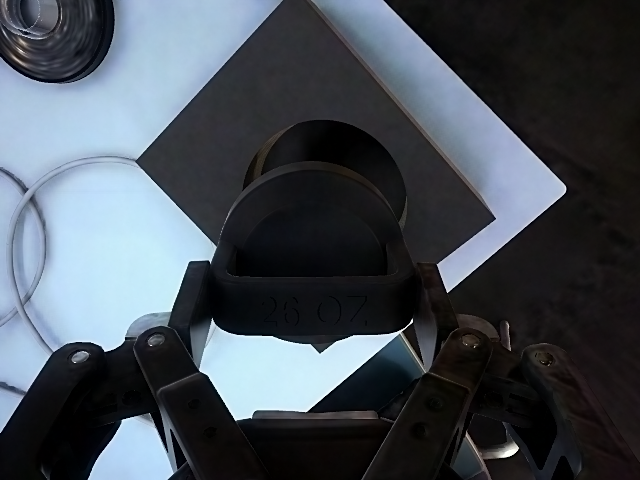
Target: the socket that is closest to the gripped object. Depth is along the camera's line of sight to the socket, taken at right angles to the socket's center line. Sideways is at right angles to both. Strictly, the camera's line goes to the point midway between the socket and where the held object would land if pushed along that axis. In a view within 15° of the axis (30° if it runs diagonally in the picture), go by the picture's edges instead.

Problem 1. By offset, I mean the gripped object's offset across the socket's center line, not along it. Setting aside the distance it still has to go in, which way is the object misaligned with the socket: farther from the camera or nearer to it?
Farther
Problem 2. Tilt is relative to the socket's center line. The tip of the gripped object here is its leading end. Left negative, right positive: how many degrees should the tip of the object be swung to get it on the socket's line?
10.3°
